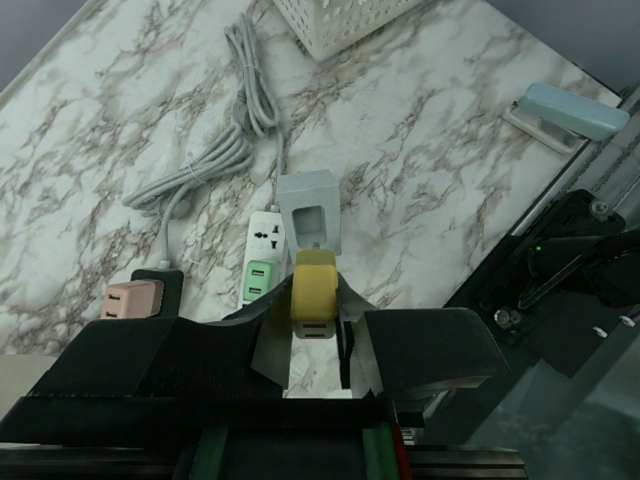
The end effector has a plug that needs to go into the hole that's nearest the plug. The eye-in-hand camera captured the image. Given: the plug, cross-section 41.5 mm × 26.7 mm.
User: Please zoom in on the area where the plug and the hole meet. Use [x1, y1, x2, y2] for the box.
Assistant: [210, 160, 400, 350]
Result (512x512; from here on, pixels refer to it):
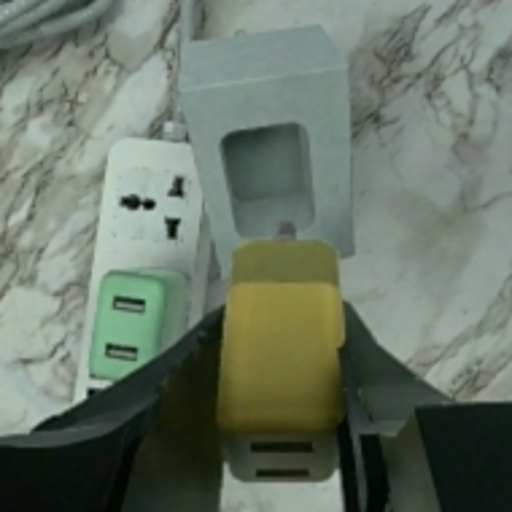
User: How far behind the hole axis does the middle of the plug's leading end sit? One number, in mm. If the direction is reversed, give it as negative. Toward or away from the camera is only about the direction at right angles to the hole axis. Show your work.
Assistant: Leading end at (284, 236), hole at (270, 184)
Gap along the axis ≈ 35.7 mm
Pushed straight in, it lands at (271, 175)
Its miss has a component of 8.7 px toward the viewer
Scale that way ≈ 2.43 px/mm
Offset = 8.7 / 2.43 = 3.6 mm
Answer: -3.6
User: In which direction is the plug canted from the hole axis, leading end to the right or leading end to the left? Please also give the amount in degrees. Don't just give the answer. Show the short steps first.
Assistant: Leading end at (284, 236)
50 mm back along its center line: (283, 405)
If it were straight, that would be at (316, 375)
The difference has a component of 40.0 px to the left
At about 4.49 px/mm, that's 40.0 / 4.49 = 8.9 mm
Its tail end leans asin(8.9 / 50) = 10° that way, so its leading end points to the right
Answer: 10° right
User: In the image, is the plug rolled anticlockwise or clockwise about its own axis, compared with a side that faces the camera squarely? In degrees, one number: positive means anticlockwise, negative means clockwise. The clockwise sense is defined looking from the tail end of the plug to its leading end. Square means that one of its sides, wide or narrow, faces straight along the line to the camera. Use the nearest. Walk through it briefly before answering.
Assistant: Across its leading end, its midline runs from (275, 236) to (293, 236)
Square to the camera, that would run from (275, 236) to (293, 236)
So it's rolled about 0°
Answer: 0
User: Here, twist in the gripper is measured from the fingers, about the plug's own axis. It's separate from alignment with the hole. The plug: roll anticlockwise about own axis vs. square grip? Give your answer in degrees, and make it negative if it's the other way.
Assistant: -6
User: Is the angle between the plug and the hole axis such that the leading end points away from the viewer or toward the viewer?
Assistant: toward
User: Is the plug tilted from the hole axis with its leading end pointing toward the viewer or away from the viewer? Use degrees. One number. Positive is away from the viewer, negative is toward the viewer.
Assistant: -12
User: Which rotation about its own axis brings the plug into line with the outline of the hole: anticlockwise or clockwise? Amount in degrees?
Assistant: 6° anticlockwise
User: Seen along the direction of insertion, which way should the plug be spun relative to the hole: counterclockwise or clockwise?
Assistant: It should be spun counterclockwise.
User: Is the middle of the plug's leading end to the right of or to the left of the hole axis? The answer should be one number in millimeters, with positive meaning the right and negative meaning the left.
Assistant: 0.9
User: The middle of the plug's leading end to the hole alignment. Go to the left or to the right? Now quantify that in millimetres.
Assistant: 0.9 mm left
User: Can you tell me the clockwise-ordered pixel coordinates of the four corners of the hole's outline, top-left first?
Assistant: (216, 133), (307, 119), (316, 228), (237, 241)
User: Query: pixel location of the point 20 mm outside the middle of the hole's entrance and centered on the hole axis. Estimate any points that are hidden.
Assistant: (277, 216)
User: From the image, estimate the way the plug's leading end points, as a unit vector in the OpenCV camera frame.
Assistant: [-0.01, -0.75, 0.66]
